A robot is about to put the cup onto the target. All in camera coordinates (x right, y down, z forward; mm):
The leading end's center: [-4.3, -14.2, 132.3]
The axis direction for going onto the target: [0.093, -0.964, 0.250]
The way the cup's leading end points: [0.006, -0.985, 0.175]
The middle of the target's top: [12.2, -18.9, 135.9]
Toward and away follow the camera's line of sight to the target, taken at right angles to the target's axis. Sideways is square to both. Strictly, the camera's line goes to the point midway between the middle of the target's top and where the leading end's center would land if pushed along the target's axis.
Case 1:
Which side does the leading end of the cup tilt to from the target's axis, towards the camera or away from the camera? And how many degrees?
4° towards
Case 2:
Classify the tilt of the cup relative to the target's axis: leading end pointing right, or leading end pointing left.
Left
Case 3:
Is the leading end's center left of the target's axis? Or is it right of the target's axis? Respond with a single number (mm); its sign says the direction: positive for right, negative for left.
-16
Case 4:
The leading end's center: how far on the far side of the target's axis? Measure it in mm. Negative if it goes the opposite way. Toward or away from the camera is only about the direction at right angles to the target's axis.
-2
